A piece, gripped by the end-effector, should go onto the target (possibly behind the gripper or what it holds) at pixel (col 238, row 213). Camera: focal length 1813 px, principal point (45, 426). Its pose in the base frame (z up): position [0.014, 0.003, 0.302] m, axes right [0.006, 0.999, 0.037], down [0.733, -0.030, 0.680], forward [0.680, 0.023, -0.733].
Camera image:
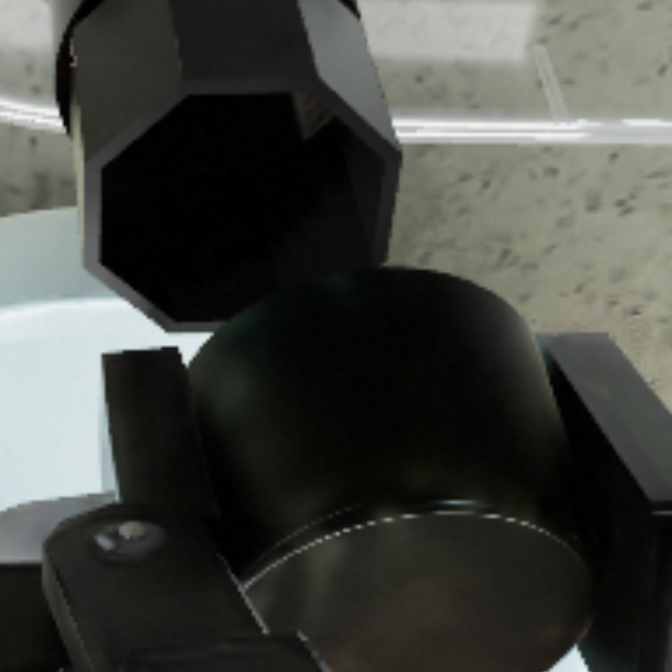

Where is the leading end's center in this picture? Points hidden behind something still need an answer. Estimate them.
(353, 397)
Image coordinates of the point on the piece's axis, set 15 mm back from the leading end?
(380, 526)
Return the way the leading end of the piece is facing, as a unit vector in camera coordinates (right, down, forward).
[-0.05, -0.75, 0.66]
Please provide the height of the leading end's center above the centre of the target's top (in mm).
3 mm
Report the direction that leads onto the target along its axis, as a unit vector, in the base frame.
[0.00, 0.00, -1.00]
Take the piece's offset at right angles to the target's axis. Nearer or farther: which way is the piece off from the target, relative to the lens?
Farther
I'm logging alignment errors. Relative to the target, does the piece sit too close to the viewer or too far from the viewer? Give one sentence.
It sits too far from the viewer.
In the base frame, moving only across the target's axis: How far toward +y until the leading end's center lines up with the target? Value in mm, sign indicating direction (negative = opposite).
-11
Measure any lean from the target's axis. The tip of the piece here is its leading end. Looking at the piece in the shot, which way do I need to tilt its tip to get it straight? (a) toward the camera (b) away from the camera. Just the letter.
b
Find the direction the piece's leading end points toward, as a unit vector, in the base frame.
[-0.10, -0.01, -0.99]
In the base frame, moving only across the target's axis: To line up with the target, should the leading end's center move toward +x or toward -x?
-x
